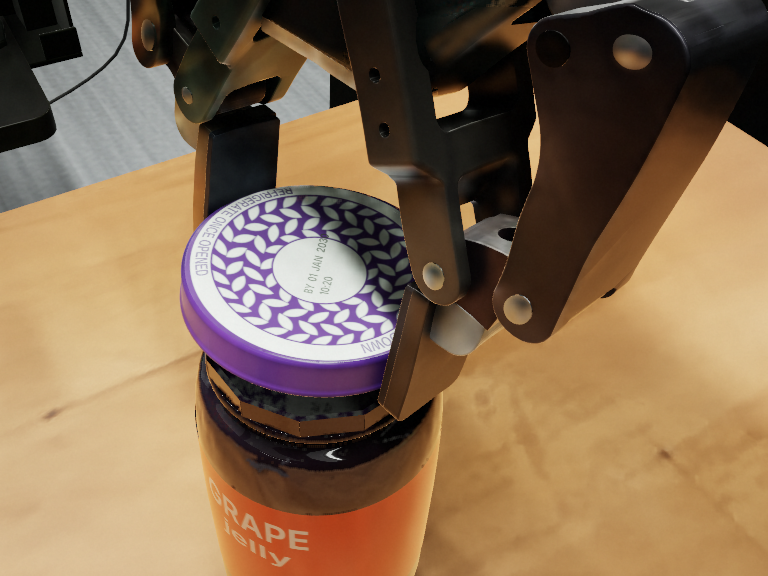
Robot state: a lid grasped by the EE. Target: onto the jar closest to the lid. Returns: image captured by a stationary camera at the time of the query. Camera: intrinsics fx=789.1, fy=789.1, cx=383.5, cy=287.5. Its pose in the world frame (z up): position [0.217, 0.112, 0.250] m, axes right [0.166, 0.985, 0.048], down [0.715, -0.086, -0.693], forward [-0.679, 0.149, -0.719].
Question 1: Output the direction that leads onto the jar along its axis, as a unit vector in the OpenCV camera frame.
[-0.05, 0.69, 0.72]
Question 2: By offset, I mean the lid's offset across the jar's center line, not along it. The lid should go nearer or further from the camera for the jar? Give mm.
Further, 1.0 mm.
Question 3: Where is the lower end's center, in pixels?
(317, 294)
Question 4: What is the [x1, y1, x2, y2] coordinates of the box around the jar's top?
[205, 248, 432, 420]
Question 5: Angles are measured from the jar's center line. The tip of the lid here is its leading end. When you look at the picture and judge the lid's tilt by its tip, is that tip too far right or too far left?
The tip is too far left.
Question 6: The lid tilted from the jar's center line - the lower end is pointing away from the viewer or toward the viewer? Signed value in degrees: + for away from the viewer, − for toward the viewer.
-3
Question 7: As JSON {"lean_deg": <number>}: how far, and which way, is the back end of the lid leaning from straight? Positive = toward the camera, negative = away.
{"lean_deg": -3}
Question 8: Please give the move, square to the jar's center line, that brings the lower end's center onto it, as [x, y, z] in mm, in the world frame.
[-0.9, 0.4, 0.0]
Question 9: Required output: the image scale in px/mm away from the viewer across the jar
2.9
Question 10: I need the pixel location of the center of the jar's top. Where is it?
(319, 326)
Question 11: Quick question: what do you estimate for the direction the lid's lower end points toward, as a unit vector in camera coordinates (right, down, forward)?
[-0.13, 0.73, 0.67]
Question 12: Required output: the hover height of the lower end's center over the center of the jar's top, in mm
13.2 mm
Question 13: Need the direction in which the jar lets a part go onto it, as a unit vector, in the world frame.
[0.00, 0.00, -1.00]
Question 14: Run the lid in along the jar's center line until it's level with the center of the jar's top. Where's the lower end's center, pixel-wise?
(318, 328)
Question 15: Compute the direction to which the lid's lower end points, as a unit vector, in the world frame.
[0.05, -0.09, -1.00]
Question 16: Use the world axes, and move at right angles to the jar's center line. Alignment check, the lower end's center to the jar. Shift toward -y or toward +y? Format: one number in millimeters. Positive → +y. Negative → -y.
0.4
